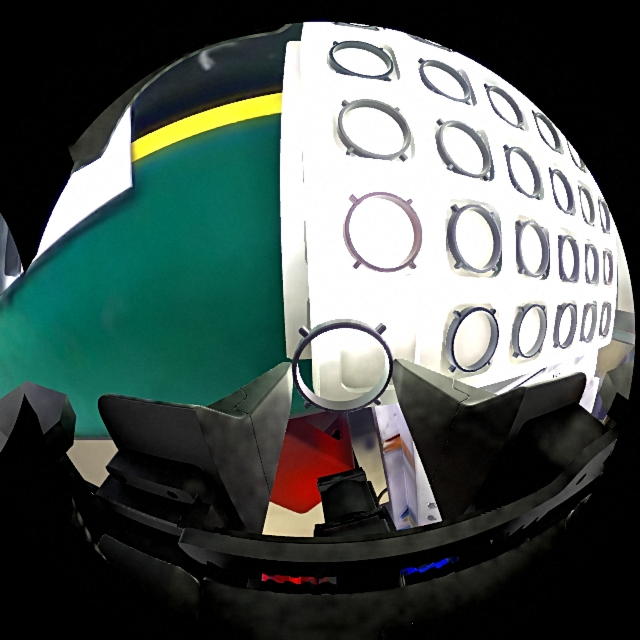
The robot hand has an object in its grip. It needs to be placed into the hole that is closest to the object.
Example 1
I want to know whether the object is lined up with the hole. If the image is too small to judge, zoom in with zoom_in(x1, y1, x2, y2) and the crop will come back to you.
zoom_in(130, 180, 460, 510)
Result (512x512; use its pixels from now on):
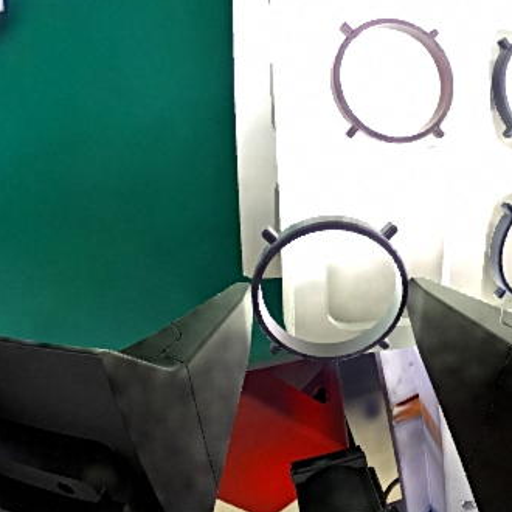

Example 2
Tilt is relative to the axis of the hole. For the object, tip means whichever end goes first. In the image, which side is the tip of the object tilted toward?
Right

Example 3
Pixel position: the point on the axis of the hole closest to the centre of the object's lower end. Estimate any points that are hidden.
(414, 282)

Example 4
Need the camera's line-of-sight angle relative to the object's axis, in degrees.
27

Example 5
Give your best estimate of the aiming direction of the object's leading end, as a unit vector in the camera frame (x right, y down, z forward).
[0.00, -0.28, 0.96]

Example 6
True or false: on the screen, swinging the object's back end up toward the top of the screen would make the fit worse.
False

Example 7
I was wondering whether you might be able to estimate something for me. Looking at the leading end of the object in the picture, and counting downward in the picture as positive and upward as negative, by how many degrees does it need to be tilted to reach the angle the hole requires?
+7°

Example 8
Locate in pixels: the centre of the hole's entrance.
(391, 263)

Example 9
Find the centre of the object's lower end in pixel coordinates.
(329, 287)

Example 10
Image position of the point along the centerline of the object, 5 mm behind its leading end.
(330, 294)

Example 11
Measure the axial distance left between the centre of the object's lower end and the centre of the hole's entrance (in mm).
22.0
